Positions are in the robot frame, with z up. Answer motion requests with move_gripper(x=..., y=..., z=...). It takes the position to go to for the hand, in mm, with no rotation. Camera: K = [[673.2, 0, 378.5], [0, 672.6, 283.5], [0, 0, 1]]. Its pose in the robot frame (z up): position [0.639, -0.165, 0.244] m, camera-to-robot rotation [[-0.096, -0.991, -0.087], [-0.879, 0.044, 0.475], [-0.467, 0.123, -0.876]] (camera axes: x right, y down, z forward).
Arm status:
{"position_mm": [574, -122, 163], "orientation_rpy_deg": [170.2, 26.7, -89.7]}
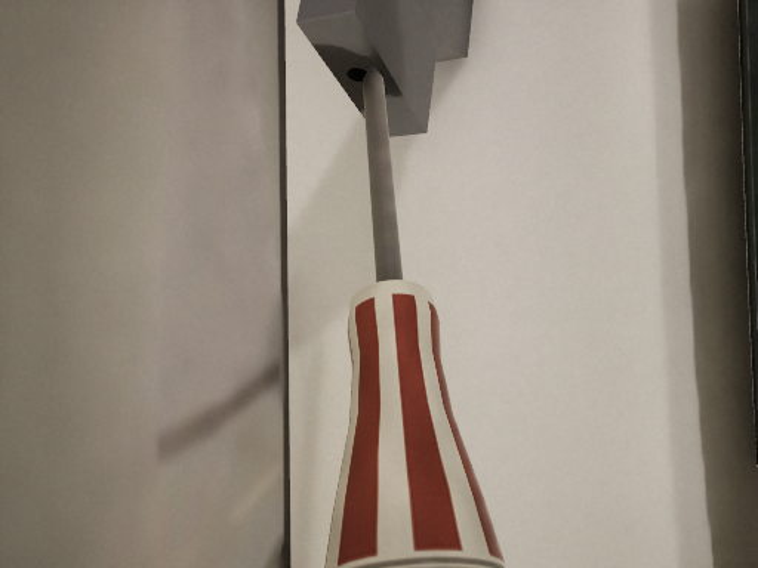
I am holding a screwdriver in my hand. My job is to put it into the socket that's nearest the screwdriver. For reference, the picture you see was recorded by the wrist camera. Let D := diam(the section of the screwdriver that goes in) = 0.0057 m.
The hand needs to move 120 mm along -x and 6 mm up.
move_gripper(x=454, y=-122, z=169)

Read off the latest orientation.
[170.2, 26.7, -89.7]

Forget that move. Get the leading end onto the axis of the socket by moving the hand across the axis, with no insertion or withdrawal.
move_gripper(x=572, y=-116, z=160)
